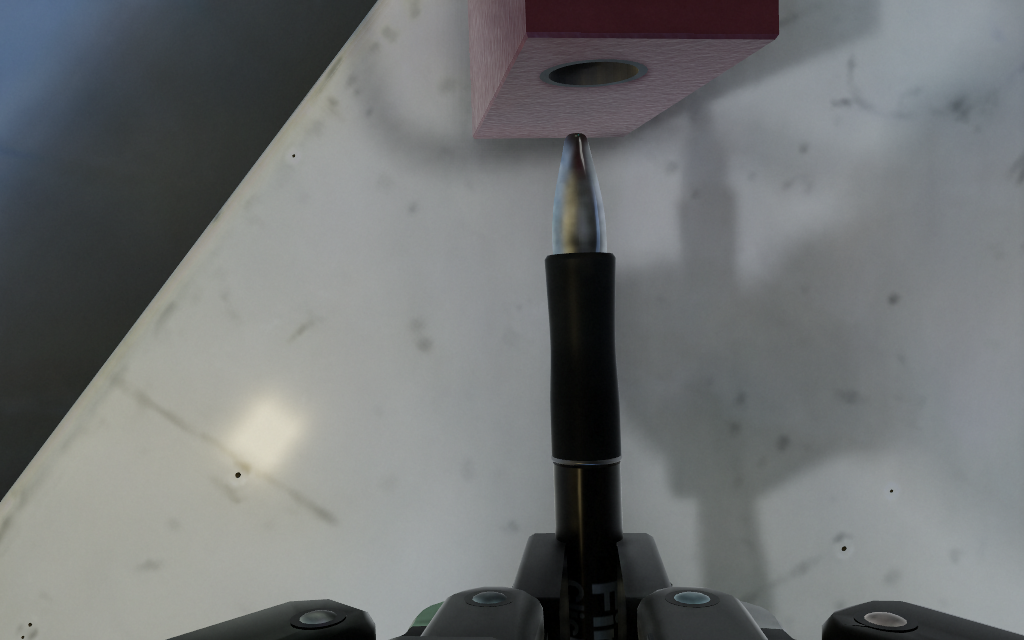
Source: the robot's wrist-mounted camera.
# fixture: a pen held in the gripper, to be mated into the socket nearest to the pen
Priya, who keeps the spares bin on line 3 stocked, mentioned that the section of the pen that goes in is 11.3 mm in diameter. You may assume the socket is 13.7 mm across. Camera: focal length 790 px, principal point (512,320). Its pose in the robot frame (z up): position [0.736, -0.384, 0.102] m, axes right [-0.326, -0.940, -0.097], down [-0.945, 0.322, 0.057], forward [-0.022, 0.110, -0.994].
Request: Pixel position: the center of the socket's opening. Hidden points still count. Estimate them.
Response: (593,74)

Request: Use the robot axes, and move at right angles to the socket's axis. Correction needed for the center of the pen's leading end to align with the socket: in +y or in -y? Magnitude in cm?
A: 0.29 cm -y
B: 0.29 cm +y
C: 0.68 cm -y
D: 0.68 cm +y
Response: A

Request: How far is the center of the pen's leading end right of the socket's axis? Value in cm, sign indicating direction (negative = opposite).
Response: -0.30

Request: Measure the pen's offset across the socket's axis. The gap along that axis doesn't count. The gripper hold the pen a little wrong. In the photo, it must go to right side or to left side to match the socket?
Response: Right side

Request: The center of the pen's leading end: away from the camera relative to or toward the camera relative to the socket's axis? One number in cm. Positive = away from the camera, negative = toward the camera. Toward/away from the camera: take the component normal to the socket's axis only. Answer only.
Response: +0.40

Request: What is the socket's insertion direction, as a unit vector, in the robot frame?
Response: [0.96, -0.29, 0.00]

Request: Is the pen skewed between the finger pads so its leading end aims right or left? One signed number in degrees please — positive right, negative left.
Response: -1

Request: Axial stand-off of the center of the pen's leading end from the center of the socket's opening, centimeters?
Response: 0.83 cm

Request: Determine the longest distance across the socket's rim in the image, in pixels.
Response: 90

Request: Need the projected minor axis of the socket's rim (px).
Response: 22

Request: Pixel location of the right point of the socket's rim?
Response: (638,71)

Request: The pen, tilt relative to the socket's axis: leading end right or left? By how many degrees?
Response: 1° left

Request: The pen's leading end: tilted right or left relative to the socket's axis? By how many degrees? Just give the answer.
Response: 1° left

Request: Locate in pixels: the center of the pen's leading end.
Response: (575,134)

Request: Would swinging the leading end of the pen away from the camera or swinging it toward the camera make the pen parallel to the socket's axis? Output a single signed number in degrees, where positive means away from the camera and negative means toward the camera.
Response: -3

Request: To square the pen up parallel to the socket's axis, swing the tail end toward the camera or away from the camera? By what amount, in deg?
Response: 3° away

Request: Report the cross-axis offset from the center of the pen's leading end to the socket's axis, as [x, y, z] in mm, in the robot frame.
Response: [-0.9, -2.9, 4.0]

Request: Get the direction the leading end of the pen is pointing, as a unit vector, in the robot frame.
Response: [0.96, -0.28, -0.05]

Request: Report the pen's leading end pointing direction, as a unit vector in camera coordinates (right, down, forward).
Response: [-0.04, -1.00, -0.01]
